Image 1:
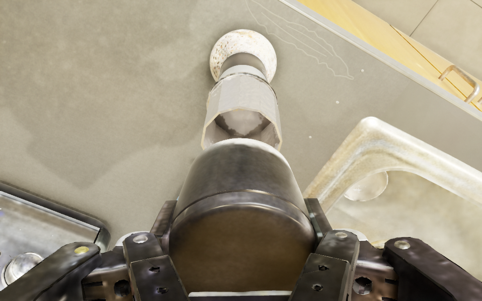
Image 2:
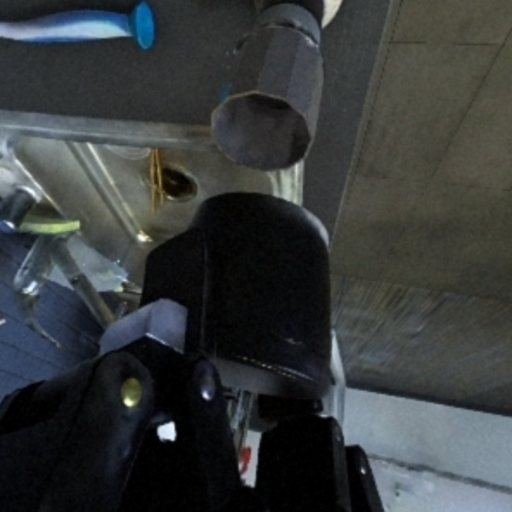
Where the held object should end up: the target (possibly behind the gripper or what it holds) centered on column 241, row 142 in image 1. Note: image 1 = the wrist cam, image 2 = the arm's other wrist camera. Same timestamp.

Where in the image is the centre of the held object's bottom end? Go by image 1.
(240, 181)
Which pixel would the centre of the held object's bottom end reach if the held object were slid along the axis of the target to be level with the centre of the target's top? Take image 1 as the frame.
(242, 127)
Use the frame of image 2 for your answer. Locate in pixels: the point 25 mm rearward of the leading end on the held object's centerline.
(245, 293)
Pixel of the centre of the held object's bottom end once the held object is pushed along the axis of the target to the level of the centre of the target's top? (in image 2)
(281, 130)
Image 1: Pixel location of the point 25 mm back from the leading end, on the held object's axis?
(240, 216)
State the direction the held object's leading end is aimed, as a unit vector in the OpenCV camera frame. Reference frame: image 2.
[0.22, -0.84, 0.50]
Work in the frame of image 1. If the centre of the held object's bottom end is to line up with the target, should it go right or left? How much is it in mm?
0.3 mm left
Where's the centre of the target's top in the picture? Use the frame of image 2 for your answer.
(260, 136)
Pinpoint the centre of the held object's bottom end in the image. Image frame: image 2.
(259, 231)
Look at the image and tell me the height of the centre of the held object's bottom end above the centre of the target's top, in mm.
54.7
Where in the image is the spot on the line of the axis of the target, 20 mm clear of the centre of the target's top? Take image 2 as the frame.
(252, 167)
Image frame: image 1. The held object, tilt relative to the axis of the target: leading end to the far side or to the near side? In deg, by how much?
1 degree to the near side
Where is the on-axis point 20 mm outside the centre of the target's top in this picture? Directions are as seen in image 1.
(240, 160)
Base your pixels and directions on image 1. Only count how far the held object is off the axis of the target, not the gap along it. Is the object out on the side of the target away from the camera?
No
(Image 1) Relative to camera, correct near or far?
Far
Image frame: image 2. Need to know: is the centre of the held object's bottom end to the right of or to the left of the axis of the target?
Right
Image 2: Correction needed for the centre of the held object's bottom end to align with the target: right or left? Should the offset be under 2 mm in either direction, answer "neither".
Left
